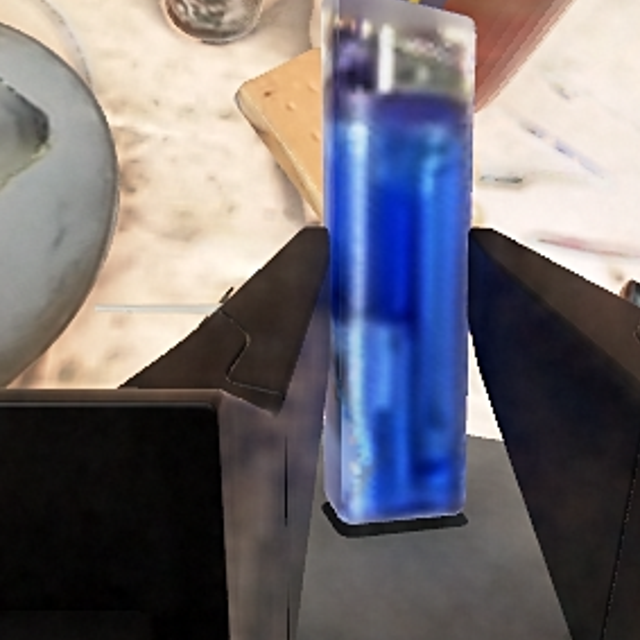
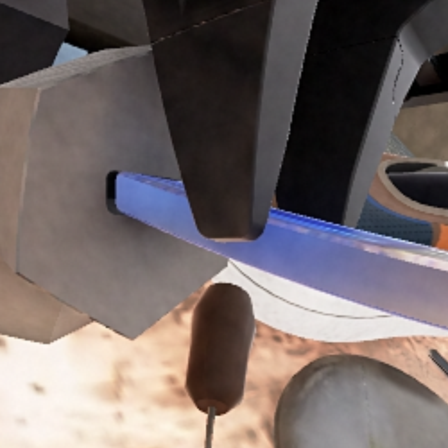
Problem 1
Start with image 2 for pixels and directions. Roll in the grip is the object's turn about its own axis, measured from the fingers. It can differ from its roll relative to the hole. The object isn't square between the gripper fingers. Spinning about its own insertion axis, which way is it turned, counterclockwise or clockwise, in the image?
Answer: counterclockwise

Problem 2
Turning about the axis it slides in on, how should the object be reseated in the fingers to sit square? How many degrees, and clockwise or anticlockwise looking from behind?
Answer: 9 degrees clockwise

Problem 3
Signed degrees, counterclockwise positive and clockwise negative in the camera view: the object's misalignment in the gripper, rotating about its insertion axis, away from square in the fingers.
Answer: 9°

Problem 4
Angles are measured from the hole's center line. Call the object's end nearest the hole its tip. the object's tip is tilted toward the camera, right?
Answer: yes

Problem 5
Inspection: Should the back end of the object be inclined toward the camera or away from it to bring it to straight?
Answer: The back end should be inclined 2° toward the camera.

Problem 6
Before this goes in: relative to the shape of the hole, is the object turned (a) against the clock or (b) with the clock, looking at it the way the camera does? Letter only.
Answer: b

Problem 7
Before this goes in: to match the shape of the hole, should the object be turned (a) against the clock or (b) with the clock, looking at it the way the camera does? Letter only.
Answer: a

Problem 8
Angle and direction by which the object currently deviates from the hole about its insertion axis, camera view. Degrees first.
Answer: 2° clockwise
